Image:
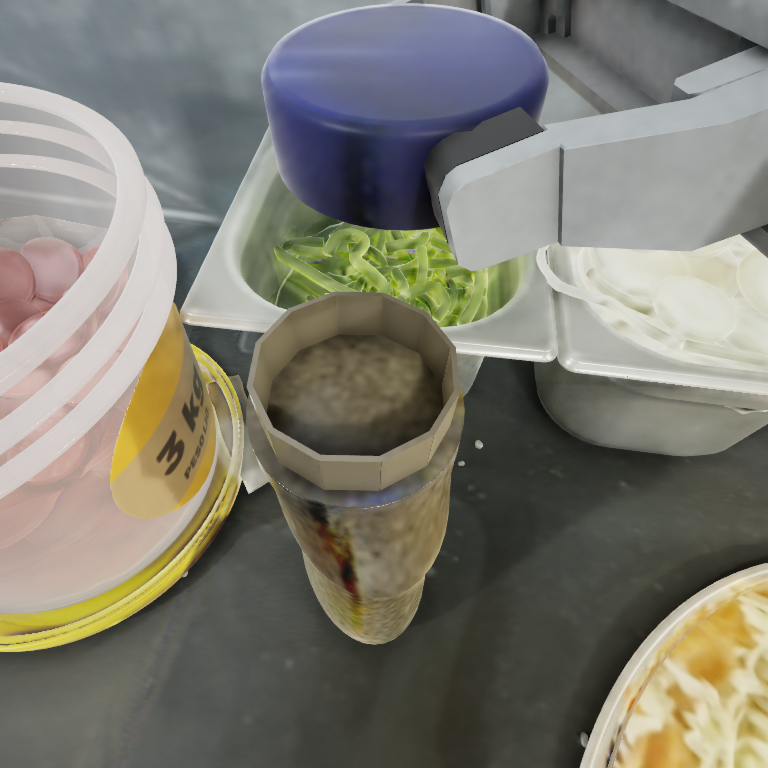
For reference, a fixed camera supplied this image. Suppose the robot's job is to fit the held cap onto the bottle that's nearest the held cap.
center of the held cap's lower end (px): (402, 153)
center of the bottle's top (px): (354, 366)
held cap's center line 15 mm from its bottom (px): (403, 82)
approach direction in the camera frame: [-0.03, 0.56, 0.83]
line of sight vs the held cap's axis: 60 deg
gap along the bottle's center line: 31.0 mm
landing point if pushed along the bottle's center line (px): (395, 258)
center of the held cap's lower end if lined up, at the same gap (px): (350, 267)

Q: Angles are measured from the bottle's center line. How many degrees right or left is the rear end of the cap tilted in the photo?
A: 3° left.

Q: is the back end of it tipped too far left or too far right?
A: left

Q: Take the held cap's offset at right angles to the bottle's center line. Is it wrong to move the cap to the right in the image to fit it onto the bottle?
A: Yes

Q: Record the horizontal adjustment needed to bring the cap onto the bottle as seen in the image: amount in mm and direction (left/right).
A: 10.0 mm left

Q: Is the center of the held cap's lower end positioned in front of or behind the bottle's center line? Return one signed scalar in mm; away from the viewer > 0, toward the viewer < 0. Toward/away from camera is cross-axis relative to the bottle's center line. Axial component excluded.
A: 38.4

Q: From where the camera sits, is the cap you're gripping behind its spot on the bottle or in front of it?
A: Behind
